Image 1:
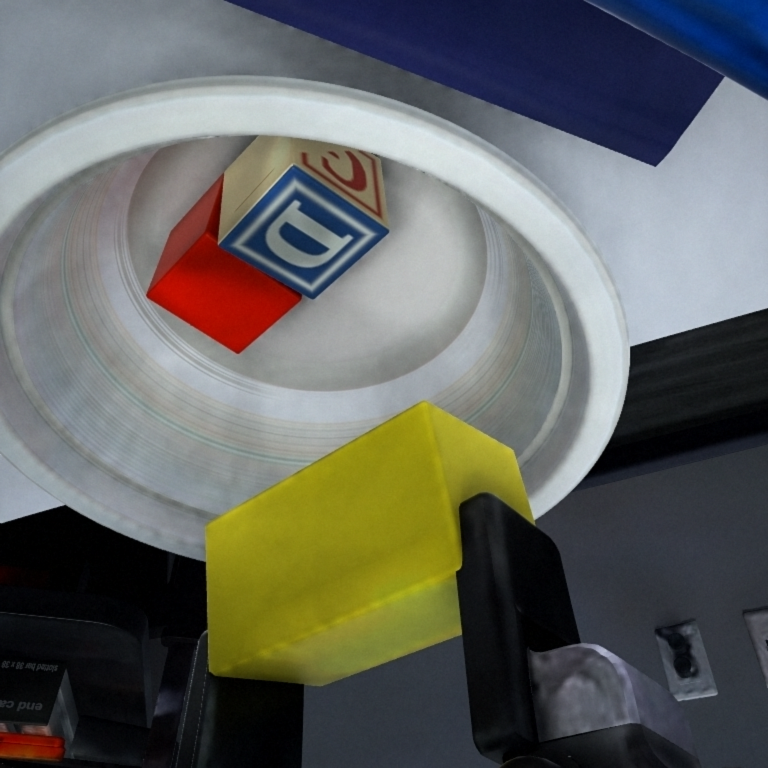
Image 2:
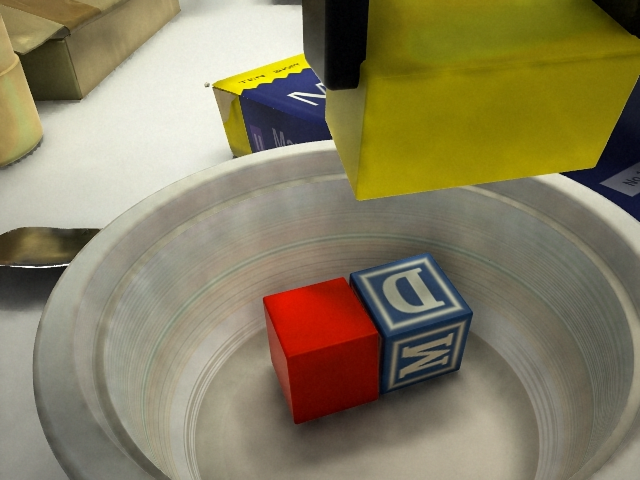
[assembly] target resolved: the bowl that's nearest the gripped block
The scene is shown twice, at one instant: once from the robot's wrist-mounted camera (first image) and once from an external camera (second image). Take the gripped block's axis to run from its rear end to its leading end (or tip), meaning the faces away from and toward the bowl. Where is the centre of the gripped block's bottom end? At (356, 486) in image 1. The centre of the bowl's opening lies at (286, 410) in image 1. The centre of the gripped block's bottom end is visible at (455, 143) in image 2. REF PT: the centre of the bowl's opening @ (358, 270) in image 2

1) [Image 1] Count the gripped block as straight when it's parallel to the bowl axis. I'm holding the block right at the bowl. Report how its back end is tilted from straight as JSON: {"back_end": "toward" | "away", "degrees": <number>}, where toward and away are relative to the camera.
{"back_end": "away", "degrees": 8}

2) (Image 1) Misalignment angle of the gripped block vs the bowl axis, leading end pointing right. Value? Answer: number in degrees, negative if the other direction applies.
-11

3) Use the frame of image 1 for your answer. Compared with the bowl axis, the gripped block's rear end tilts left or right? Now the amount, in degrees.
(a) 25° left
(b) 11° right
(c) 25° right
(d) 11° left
b

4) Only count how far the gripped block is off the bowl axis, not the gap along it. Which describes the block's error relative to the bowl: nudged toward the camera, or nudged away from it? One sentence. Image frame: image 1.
It's nudged toward the camera.

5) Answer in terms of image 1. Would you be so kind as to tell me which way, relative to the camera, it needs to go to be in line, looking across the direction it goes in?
Away from the camera

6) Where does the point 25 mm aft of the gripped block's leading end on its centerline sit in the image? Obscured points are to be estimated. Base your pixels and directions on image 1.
(375, 616)

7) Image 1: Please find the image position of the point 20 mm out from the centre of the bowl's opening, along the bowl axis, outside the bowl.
(276, 479)

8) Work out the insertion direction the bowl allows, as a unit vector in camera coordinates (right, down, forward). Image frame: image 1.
[0.02, -0.72, 0.69]

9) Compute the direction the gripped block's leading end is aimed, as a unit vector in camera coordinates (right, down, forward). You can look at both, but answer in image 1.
[-0.16, -0.82, 0.55]

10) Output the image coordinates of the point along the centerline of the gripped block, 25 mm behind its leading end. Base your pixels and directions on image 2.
(480, 42)

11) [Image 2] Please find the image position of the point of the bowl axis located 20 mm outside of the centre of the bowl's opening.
(356, 202)

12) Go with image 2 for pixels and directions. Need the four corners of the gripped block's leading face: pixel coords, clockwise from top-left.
(324, 119), (536, 95), (596, 169), (356, 202)

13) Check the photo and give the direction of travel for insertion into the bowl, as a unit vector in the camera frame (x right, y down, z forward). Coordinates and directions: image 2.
[0.05, 0.82, 0.56]

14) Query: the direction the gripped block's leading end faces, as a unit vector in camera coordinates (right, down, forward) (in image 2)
[-0.03, 0.67, 0.74]

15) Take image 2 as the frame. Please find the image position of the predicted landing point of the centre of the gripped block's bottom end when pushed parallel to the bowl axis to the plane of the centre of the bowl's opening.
(446, 256)

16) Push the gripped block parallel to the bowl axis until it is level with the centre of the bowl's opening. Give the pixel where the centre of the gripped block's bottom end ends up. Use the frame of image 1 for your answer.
(362, 368)
